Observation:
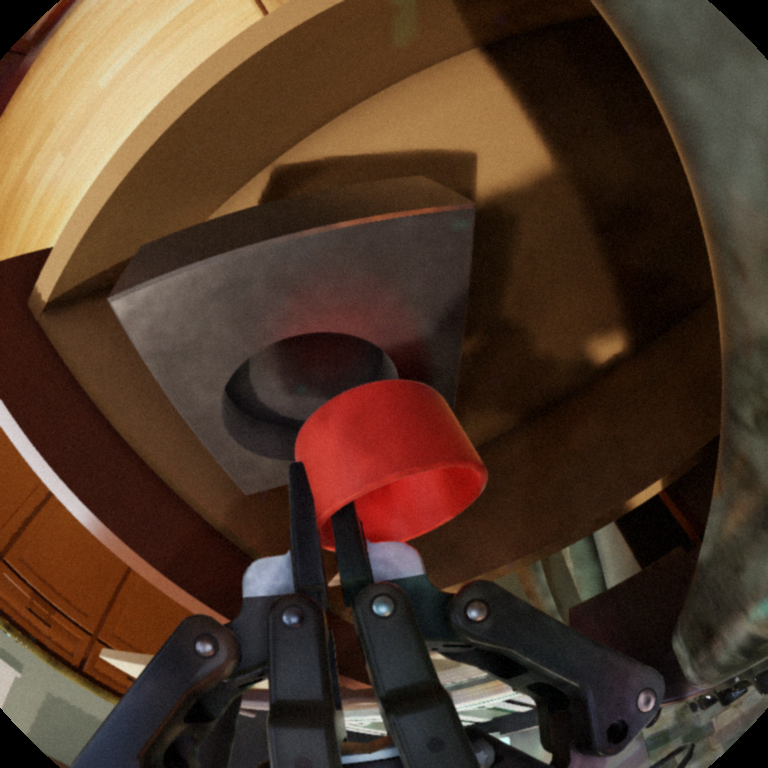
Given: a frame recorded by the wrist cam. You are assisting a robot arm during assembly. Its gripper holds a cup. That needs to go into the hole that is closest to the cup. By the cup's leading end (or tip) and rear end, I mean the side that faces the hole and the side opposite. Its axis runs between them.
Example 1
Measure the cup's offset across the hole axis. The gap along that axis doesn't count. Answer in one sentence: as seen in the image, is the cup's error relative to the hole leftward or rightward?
Its error is rightward.

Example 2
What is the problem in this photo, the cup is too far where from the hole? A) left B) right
B

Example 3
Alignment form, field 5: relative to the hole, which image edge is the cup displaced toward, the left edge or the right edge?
Right edge

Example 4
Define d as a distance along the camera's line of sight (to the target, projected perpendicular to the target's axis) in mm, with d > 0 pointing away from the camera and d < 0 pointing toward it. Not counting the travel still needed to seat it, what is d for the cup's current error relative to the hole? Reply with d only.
12

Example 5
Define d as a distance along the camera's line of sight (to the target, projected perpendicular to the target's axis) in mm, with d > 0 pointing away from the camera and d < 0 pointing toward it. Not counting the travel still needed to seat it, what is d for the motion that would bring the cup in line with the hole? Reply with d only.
-12
